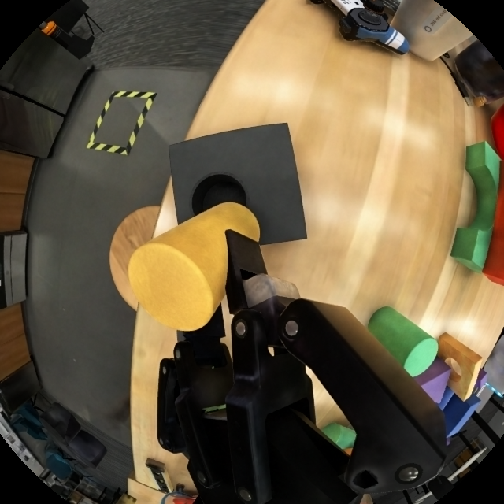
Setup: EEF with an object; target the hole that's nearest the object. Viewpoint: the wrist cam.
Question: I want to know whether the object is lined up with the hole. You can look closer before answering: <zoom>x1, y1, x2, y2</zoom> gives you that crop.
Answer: <zoom>140, 120, 320, 300</zoom>
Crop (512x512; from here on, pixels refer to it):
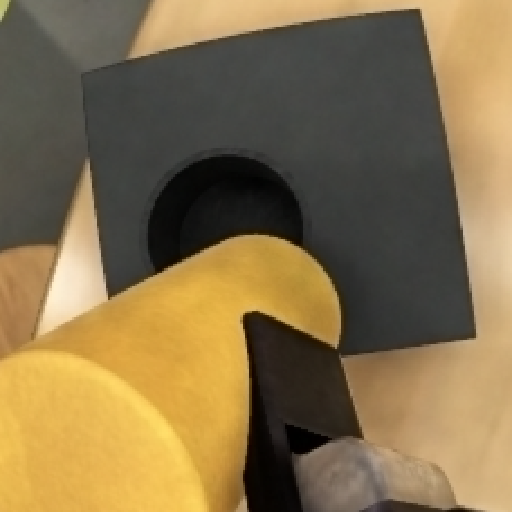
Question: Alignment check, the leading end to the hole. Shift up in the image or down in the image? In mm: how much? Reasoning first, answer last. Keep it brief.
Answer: Leading end at (260, 315), hole at (223, 232)
Gap along the axis ≈ 8.2 mm
Pushed straight in, it lands at (265, 313)
Its miss has a component of 81.9 px down in the image
Scale that way ≈ 4.11 px/mm
Offset = 81.9 / 4.11 = 19.9 mm
So: Up, 19.9 mm
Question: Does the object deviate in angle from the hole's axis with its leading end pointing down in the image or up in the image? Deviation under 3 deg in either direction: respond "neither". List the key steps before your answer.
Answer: Leading end at (260, 315)
50 mm back along its center line: (158, 409)
If it were straight, that would be at (210, 330)
The difference has a component of 82.2 px down in the image
At about 6.52 px/mm, that's 82.2 / 6.52 = 12.6 mm
Its back end leans asin(12.6 / 50) = 15° that way, so its leading end points up in the image
So: Up
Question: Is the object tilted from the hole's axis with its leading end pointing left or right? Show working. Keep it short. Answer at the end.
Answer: Leading end at (260, 315)
50 mm back along its center line: (158, 409)
If it were straight, that would be at (210, 330)
The difference has a component of 59.9 px left
At about 6.31 px/mm, that's 59.9 / 6.31 = 9.5 mm
Its back end leans asin(9.5 / 50) = 11° that way, so its leading end points right
So: Right
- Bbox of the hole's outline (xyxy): [147, 154, 303, 311]
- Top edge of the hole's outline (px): (223, 154)
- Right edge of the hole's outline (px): (303, 230)
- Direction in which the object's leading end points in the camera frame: [0.24, -0.38, 0.89]
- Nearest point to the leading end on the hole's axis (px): (215, 229)
